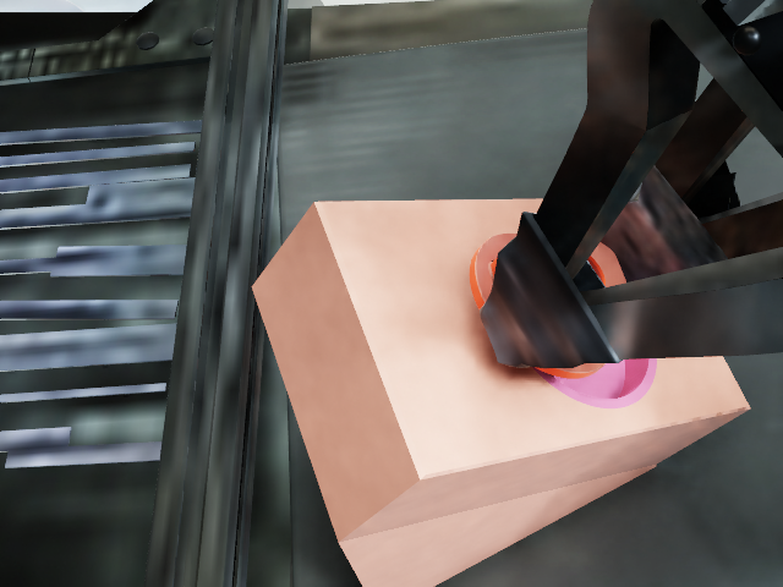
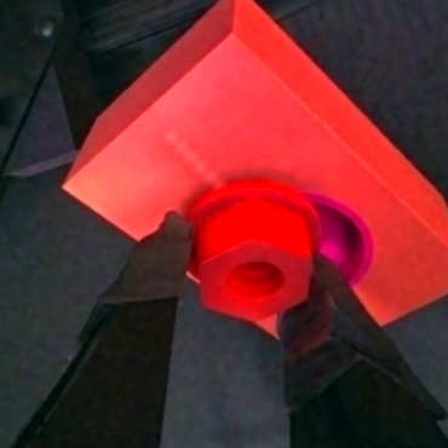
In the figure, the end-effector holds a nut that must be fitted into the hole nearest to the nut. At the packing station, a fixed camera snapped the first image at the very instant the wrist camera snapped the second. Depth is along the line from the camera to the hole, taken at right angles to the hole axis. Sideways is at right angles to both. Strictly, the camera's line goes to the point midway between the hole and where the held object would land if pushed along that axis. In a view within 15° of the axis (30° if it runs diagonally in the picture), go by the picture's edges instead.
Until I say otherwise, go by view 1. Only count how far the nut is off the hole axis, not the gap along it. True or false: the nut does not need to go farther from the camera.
False

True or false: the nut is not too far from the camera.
True

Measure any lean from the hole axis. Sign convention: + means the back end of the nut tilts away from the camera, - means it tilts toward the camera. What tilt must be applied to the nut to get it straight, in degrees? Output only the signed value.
-5.3

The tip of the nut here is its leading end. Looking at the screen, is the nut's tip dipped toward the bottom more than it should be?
Yes
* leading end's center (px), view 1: [538, 307]
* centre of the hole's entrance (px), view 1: [579, 319]
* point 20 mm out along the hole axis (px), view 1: [639, 270]
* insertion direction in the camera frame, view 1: [-0.48, 0.51, 0.72]
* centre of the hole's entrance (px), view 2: [290, 254]
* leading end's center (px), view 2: [249, 236]
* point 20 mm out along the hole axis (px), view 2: [296, 321]
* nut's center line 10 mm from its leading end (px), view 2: [253, 269]
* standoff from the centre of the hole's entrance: 6.1 mm
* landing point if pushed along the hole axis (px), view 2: [249, 218]
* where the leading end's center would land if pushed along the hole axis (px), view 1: [521, 322]

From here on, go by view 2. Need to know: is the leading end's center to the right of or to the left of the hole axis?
left

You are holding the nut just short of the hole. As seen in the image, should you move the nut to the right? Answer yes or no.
Yes
